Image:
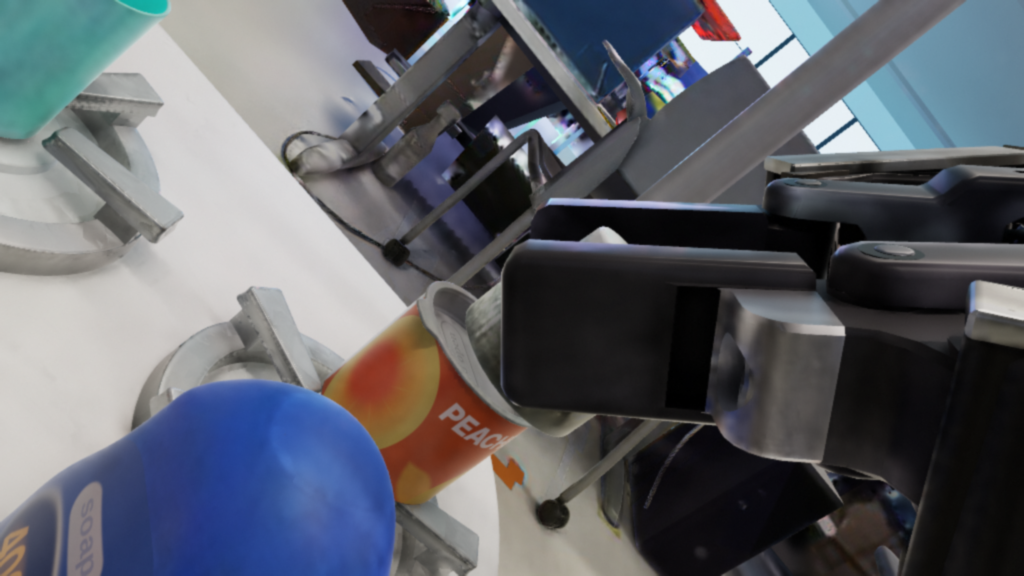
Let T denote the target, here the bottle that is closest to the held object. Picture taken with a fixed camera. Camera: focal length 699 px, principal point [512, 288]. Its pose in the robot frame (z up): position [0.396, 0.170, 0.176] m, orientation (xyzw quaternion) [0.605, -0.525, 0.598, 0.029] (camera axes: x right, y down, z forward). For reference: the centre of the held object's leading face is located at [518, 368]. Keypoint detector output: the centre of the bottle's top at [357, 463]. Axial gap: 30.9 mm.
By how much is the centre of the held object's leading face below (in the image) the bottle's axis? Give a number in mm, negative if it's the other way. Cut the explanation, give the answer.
3.4
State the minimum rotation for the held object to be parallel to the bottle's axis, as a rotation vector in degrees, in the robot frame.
[1, 0, 0]
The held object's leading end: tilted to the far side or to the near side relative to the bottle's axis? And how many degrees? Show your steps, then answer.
If it were straight, the held object would be seen about 70° from end-on
It's seen about 69° from end-on
Its back end leans 70 - 69 = 1° to the near side, so its leading end points to the far side
Answer: far side, 1 degree
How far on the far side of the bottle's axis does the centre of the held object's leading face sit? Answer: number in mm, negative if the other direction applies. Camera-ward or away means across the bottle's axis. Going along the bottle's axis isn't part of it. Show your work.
Leading end at [518, 368], bottle at [357, 463]
Gap along the axis ≈ 30.9 mm
Pushed straight on, it lands at [382, 469]
Its miss has a component of 17.4 px to the far side
Scale that way ≈ 3.47 px/mm
Offset = 17.4 / 3.47 = 5.0 mm
Answer: 5.0
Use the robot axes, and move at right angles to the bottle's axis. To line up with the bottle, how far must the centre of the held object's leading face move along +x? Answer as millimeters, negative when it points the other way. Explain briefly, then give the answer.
Move toward the bottom of the picture ≈ -3.4 mm, along [-0.75, -0.66, 0.00]
Move to the far side ≈ -5.0 mm, along [0.66, -0.75, 0.00]
x: -3.4 × -0.75 + -5.0 × 0.66 = -0.8 mm
Answer: -0.8
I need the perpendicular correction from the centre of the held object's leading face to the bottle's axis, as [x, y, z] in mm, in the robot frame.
[-0.8, 6.0, 0.0]
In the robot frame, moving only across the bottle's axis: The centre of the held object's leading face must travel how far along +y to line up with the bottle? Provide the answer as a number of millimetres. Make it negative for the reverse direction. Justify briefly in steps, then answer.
Move toward the bottom of the picture ≈ -3.4 mm, along [-0.75, -0.66, 0.00]
Move to the far side ≈ -5.0 mm, along [0.66, -0.75, 0.00]
y: -3.4 × -0.66 + -5.0 × -0.75 = 6.0 mm
Answer: 6.0
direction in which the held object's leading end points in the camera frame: [-0.75, 0.59, 0.30]
